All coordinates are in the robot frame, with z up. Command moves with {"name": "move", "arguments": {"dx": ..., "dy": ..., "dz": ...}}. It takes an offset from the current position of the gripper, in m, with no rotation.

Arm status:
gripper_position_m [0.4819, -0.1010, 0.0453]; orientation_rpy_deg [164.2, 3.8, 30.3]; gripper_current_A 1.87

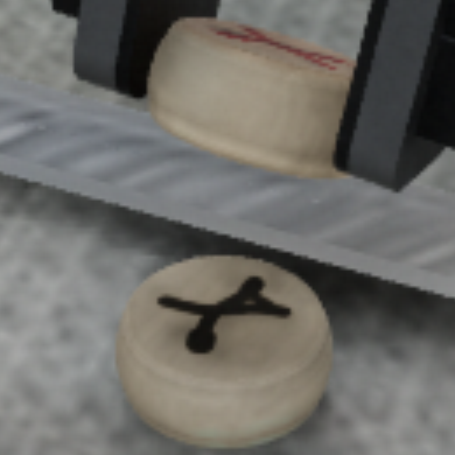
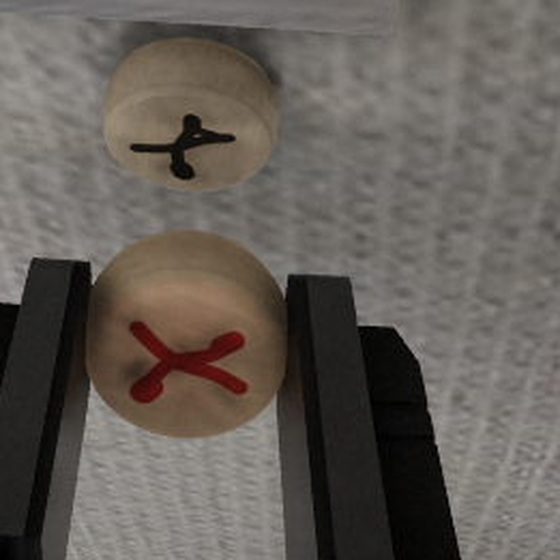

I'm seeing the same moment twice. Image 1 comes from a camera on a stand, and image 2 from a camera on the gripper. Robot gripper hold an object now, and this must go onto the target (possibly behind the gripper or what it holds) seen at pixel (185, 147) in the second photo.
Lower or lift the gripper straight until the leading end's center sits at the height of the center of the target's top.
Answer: {"name": "move", "arguments": {"dx": 0.0000, "dy": 0.0000, "dz": -0.0243}}
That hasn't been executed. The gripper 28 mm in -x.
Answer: {"name": "move", "arguments": {"dx": -0.0280, "dy": 0.0000, "dz": 0.0000}}
